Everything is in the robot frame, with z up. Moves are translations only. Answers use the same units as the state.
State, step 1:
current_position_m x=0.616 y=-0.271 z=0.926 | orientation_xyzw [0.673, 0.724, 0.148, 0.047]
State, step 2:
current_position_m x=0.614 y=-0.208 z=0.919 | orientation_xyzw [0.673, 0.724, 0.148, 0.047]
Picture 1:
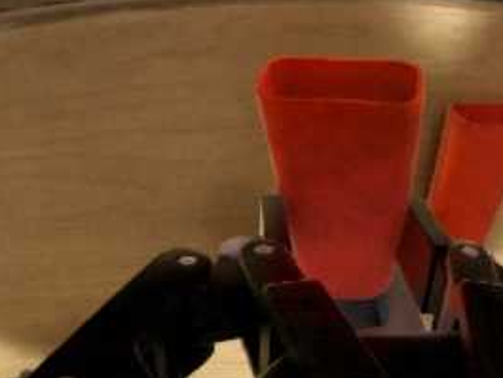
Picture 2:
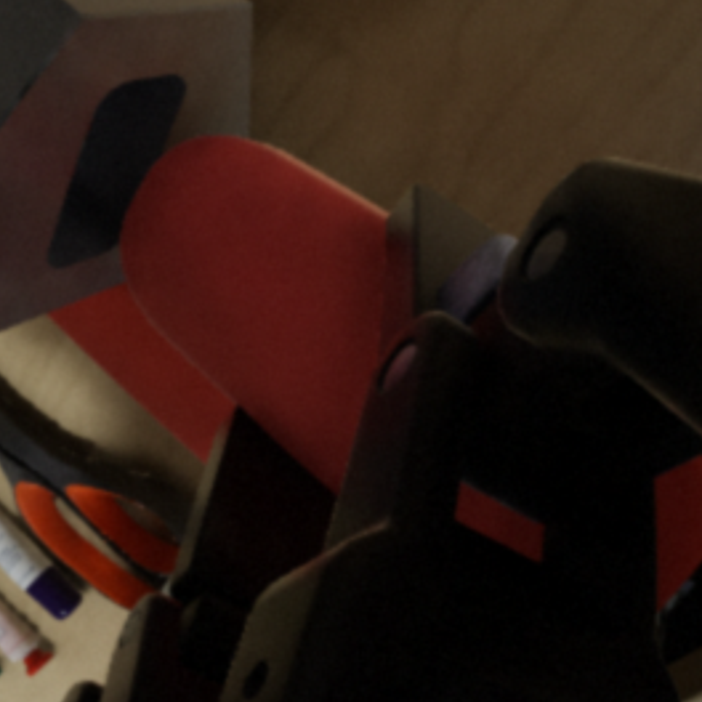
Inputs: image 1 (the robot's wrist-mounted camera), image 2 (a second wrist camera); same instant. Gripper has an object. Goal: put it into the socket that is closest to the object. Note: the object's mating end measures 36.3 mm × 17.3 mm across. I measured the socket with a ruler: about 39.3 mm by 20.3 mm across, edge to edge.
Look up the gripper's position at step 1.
x=0.616 y=-0.271 z=0.926
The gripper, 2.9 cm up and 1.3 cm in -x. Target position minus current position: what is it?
x=-0.013 y=0.000 z=0.029
